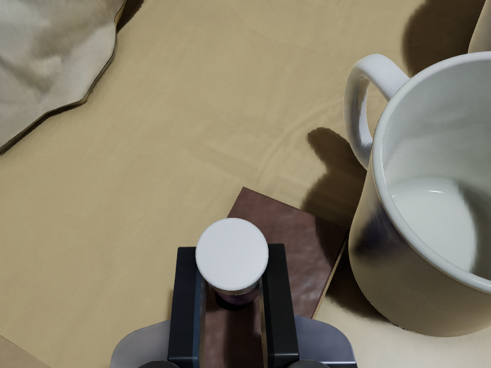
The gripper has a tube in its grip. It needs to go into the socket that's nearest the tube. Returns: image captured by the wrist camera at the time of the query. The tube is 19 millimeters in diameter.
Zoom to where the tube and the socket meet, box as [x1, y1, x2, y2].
[150, 160, 340, 350]
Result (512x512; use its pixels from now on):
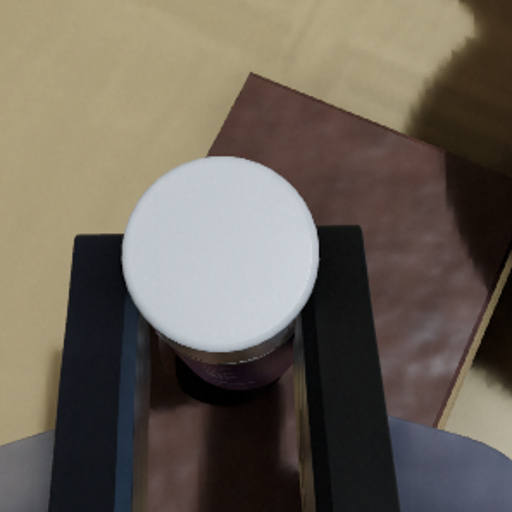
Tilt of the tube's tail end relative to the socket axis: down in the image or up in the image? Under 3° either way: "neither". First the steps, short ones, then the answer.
Lower end at [240, 322]
50 mm back along its center line: [226, 275]
If it were straight, that would be at [188, 216]
The difference has a component of 58.5 px down in the image
At about 8.96 px/mm, that's 58.5 / 8.96 = 6.5 mm
Its tail end leans asin(6.5 / 50) = 7° that way, so its lower end points up in the image
Answer: Down
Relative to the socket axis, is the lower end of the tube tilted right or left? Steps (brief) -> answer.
Lower end at [240, 322]
50 mm back along its center line: [226, 275]
If it were straight, that would be at [188, 216]
The difference has a component of 38.8 px right
At about 9.21 px/mm, that's 38.8 / 9.21 = 4.2 mm
Its tail end leans asin(4.2 / 50) = 5° that way, so its lower end points left
Answer: Left
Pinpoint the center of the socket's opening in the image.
[226, 336]
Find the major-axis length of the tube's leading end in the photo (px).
134
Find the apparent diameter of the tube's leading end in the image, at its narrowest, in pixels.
131
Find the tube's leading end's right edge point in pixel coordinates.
[306, 321]
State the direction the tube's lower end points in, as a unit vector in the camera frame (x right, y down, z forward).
[0.02, 0.29, 0.96]
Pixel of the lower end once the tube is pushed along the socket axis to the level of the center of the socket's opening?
[244, 331]
